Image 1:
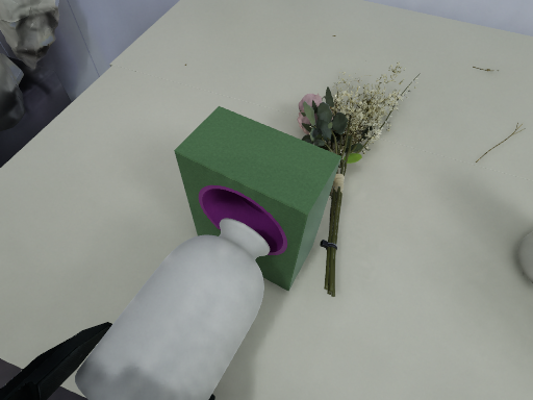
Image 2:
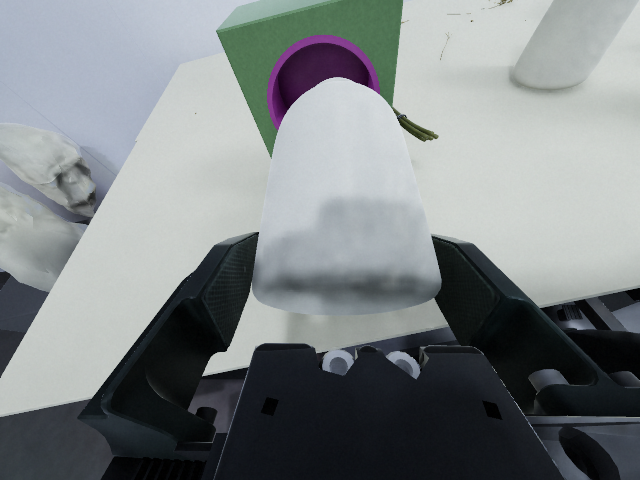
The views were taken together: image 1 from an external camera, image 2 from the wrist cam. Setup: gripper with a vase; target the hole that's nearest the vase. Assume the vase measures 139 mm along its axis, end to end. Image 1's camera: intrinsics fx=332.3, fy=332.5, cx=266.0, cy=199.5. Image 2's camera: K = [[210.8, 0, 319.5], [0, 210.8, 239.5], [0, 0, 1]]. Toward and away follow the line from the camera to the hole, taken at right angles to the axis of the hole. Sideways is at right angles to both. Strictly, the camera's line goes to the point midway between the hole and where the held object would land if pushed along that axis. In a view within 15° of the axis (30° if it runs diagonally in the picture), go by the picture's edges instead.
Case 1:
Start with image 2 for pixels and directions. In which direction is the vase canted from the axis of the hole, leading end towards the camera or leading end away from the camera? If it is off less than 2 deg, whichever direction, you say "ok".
towards
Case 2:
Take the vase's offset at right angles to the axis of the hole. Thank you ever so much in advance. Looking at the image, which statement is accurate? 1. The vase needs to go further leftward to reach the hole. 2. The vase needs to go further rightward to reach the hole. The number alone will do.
1
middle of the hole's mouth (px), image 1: (241, 222)
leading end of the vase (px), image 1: (245, 236)
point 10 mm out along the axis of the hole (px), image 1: (234, 231)
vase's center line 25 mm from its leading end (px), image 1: (227, 261)
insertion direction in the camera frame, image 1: [0.49, -0.70, 0.52]
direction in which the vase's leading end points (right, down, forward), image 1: [0.51, -0.74, 0.45]
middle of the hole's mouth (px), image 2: (323, 108)
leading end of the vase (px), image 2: (335, 112)
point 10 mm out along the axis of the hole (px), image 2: (323, 115)
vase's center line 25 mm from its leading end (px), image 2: (336, 134)
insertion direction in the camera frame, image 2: [0.01, -0.84, 0.54]
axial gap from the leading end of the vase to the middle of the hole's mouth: 9.2 mm
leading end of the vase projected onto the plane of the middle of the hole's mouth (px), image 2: (335, 106)
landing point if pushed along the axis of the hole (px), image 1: (250, 227)
